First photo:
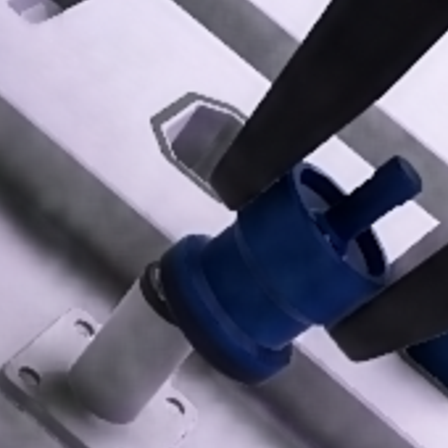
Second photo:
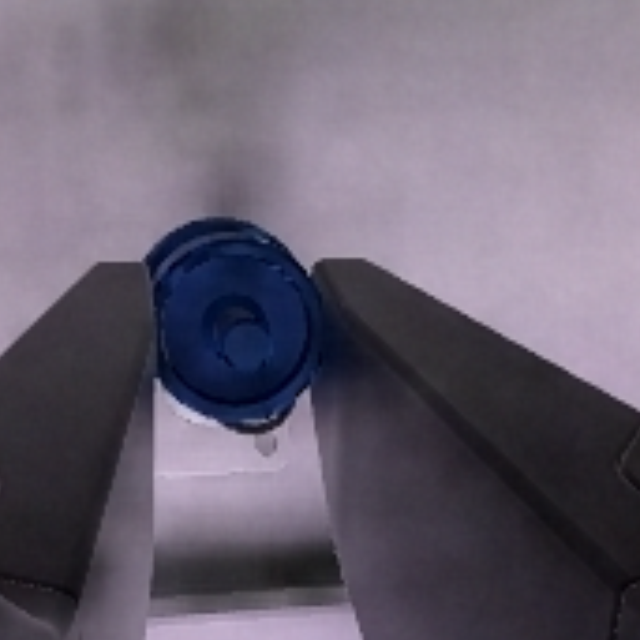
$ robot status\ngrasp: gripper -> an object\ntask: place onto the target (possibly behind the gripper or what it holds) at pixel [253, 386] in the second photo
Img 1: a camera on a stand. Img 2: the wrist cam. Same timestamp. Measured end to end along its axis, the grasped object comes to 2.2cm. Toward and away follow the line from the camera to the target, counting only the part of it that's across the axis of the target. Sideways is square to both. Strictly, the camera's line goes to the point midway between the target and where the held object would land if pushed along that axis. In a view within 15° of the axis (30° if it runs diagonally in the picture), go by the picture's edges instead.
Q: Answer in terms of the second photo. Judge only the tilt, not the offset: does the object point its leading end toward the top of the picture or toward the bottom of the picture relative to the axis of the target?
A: Up

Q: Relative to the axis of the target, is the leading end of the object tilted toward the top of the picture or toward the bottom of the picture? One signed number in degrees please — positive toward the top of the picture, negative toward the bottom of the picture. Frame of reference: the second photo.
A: 9

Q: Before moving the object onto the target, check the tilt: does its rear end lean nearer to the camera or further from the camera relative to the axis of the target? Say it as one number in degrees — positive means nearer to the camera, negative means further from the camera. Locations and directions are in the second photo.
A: 12

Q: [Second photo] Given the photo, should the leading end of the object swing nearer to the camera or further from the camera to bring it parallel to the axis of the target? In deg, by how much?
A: 12° nearer

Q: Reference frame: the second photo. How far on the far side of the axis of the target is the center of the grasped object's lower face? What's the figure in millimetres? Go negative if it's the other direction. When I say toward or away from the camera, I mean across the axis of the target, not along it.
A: -5

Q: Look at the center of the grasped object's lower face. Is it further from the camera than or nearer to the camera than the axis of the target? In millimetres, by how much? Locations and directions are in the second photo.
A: 5 mm nearer

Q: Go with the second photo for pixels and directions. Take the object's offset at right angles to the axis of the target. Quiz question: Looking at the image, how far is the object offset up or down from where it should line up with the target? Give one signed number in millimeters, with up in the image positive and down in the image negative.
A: +7 mm

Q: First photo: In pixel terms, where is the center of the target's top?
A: (184, 289)

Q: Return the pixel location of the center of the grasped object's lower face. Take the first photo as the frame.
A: (211, 319)

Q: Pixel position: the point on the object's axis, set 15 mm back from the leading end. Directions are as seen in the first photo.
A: (344, 220)

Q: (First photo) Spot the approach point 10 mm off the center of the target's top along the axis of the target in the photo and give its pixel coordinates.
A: (244, 214)

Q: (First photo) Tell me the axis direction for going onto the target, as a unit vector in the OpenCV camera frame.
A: [-0.47, 0.63, 0.62]

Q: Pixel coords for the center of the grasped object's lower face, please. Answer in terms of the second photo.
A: (218, 304)

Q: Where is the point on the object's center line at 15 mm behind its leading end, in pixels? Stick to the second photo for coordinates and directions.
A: (236, 331)

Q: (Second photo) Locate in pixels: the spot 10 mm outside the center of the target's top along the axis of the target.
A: (294, 391)

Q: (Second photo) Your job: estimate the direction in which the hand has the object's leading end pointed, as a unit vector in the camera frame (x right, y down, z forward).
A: [0.00, 0.00, 1.00]

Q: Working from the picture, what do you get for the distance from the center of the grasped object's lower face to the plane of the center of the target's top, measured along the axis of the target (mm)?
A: 4

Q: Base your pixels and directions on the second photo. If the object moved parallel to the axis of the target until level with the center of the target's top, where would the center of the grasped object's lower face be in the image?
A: (205, 305)

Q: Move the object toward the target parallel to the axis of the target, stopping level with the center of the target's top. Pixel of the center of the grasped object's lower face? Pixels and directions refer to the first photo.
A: (189, 346)
